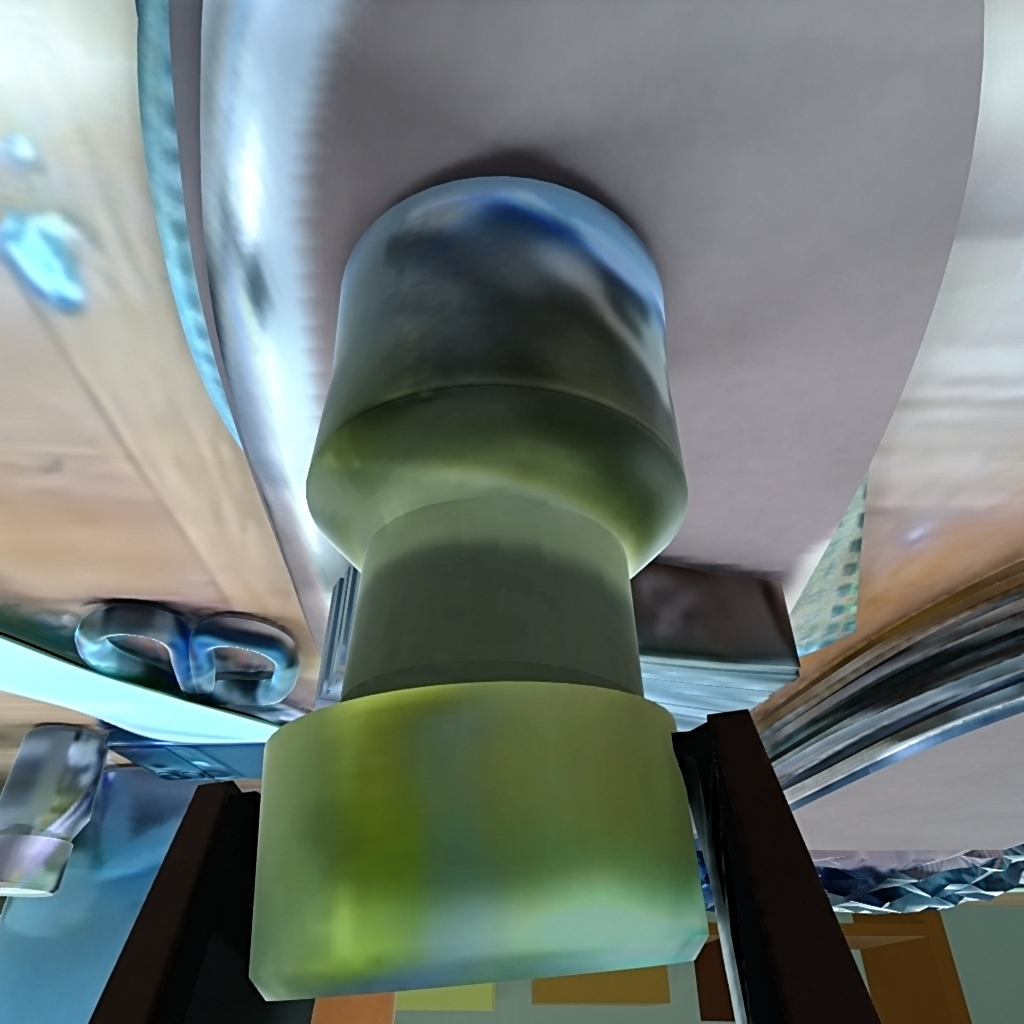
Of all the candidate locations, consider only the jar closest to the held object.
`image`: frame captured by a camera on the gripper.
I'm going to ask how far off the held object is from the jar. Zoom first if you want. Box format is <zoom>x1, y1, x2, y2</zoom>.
<zoom>260, 434, 850, 1024</zoom>
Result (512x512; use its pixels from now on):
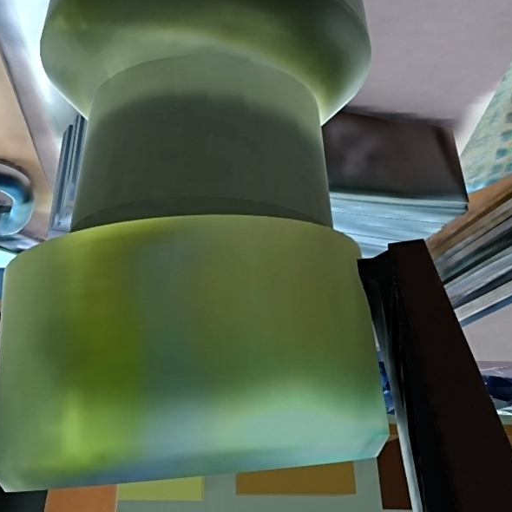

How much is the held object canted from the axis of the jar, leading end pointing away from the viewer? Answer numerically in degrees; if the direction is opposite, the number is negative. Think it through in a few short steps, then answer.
If it were straight, the held object would be seen about 73° from end-on
It's seen about 76° from end-on
Its rear end leans 76 - 73 = 3° away from the viewer, so its leading end points toward the viewer
So: -3

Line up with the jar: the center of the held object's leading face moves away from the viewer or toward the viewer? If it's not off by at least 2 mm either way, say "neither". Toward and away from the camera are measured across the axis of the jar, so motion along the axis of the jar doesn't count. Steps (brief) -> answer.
Leading end at [187, 273], jar at [202, 248]
Gap along the axis ≈ 5.2 mm
Pushed straight on, it lands at [188, 236]
Its miss has a component of 11.8 px toward the viewer
Scale that way ≈ 2.38 px/mm
Offset = 11.8 / 2.38 = 5.0 mm
So: away

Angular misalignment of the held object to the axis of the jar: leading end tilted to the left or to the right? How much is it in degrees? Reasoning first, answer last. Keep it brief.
Leading end at [187, 273]
20 mm back along its center line: [196, 444]
If it were straight, that would be at [182, 444]
The difference has a component of 14.3 px to the right
At about 8.44 px/mm, that's 14.3 / 8.44 = 1.7 mm
Its rear end leans asin(1.7 / 20) = 5° that way, so its leading end points to the left
So: 5 deg left

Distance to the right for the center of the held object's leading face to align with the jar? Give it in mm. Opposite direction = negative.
1.9

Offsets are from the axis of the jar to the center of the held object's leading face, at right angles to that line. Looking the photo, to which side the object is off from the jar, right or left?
Left
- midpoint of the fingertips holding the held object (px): [197, 336]
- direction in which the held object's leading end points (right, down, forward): [-0.08, -0.85, 0.52]
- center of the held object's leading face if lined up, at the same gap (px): [201, 284]
